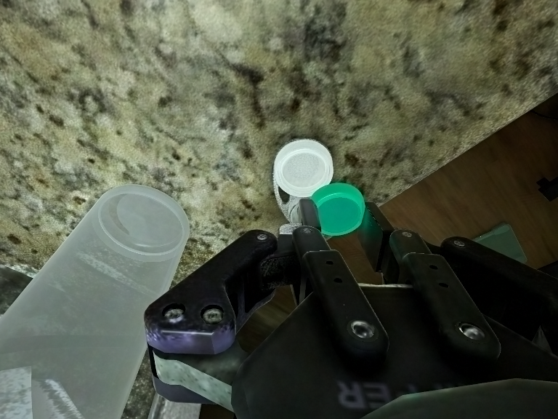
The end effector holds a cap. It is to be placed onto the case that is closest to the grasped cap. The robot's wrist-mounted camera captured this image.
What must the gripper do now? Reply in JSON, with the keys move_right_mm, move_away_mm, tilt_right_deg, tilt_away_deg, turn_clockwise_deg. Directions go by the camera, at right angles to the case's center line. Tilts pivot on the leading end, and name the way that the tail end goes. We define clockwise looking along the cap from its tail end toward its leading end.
{"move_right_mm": -14.2, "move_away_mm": 8.8, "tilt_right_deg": 0, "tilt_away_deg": 0, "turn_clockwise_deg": 0}
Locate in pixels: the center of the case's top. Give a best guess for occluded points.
(311, 216)
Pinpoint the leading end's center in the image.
(335, 206)
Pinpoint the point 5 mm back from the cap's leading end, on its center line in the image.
(336, 211)
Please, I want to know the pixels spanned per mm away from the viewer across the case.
1.3
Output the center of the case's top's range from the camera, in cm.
18.2 cm
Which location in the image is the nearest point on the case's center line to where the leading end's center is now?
(312, 221)
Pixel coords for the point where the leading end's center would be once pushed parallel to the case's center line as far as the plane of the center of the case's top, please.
(334, 201)
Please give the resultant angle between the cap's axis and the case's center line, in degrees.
0
